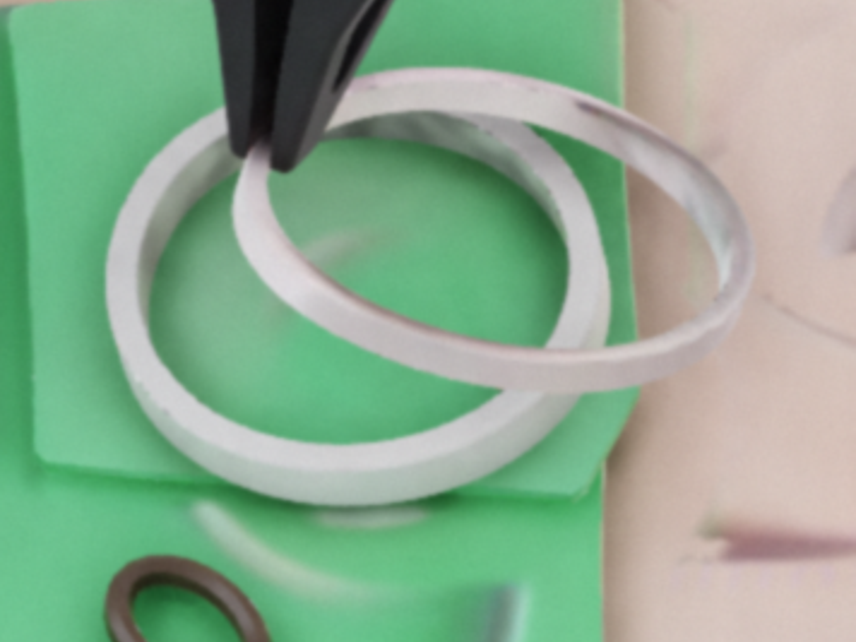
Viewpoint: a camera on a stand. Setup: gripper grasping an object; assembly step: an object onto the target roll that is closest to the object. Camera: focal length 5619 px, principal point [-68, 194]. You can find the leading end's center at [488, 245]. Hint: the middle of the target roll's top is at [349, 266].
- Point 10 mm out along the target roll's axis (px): [345, 229]
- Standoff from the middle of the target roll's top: 18 mm
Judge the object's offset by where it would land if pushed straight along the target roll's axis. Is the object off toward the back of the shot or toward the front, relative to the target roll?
Toward the front
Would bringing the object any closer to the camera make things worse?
Yes
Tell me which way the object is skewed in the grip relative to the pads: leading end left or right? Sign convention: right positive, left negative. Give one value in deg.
-2
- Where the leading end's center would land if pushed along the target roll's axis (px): [492, 314]
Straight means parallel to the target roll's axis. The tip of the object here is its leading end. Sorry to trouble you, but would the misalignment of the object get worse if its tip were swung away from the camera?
No
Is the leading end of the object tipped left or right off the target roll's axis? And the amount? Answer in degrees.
Left, 15 degrees
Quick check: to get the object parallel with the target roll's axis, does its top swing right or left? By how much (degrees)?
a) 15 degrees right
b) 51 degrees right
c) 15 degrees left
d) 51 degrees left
c
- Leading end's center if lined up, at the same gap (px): [342, 197]
